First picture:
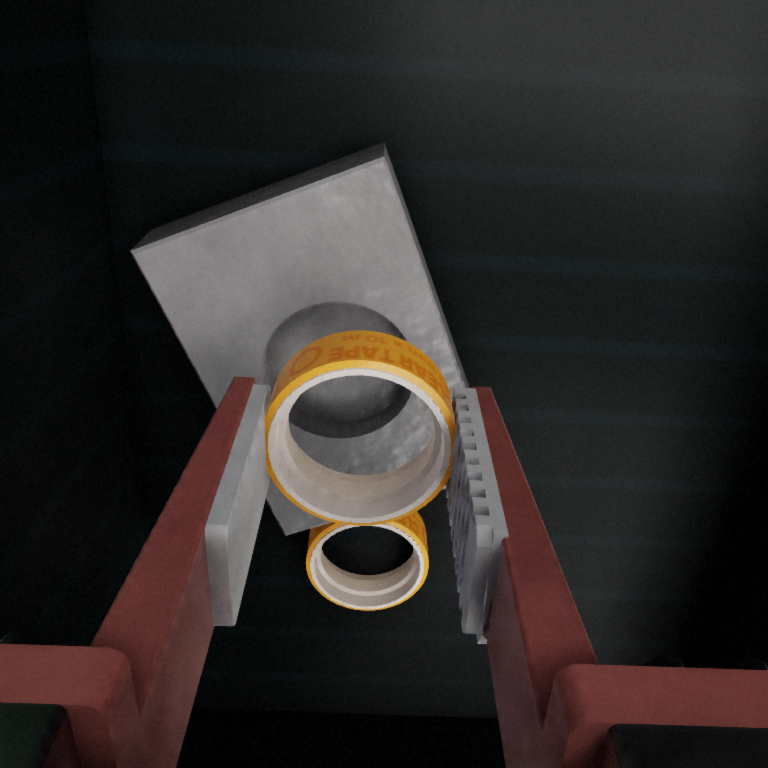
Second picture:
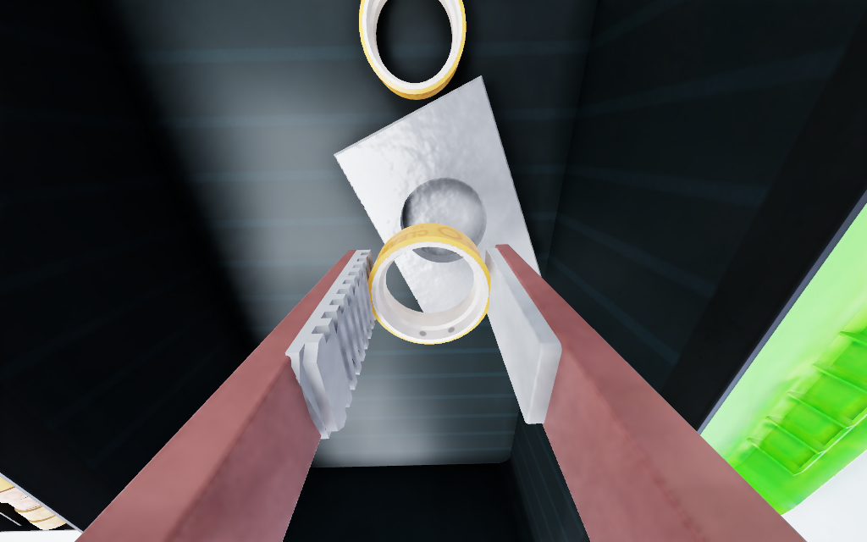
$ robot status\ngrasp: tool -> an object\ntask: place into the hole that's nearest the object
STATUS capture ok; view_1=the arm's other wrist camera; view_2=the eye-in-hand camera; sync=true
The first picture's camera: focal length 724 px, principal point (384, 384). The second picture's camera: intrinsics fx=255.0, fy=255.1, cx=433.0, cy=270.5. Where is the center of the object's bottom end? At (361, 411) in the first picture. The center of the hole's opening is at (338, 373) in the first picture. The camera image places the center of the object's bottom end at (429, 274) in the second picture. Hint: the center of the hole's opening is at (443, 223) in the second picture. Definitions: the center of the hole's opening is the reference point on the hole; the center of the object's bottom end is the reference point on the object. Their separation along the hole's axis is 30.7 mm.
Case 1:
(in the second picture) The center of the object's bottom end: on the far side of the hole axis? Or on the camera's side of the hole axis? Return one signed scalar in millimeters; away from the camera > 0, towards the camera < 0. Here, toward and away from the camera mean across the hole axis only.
7.7
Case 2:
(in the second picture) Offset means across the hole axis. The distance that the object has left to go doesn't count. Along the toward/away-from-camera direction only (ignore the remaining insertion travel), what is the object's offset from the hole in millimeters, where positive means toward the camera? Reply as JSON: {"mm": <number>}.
{"mm": -7.7}
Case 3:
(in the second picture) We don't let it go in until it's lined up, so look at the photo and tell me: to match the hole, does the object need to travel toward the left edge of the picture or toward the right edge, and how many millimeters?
Toward the right edge, 6.2 mm
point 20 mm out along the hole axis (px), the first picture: (333, 417)
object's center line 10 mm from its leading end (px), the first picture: (360, 439)
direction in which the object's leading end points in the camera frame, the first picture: [0.00, -0.47, 0.88]
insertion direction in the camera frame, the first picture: [0.00, -0.47, 0.88]
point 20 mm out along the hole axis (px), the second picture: (446, 239)
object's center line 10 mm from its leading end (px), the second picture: (430, 290)
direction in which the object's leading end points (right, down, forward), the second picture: [-0.02, -0.44, 0.90]
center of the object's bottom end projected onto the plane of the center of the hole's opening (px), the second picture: (430, 242)
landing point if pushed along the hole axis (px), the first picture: (364, 343)
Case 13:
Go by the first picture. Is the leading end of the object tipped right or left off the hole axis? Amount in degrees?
0°
